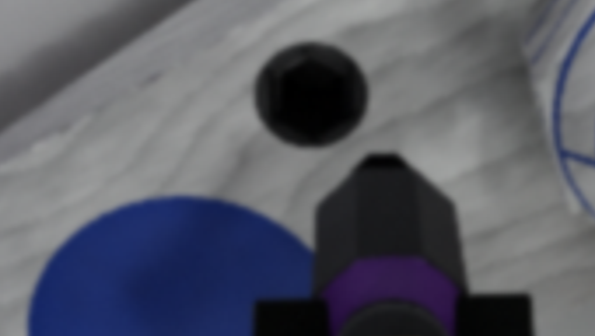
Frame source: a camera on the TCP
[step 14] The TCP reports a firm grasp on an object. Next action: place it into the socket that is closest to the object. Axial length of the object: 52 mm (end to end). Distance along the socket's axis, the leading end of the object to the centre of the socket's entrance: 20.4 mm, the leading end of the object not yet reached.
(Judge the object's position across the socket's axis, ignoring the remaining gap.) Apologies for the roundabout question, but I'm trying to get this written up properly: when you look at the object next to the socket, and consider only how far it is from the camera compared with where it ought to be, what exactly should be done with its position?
Move it closer to the camera
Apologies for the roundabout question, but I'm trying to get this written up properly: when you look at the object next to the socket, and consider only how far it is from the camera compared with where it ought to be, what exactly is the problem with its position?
It's too far from the camera
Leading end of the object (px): (382, 174)
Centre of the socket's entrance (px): (311, 95)
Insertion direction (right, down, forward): [-0.03, -0.40, 0.92]
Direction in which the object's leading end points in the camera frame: [-0.02, -0.38, 0.92]
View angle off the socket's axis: 22 degrees
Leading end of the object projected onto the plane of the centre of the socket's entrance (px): (377, 104)
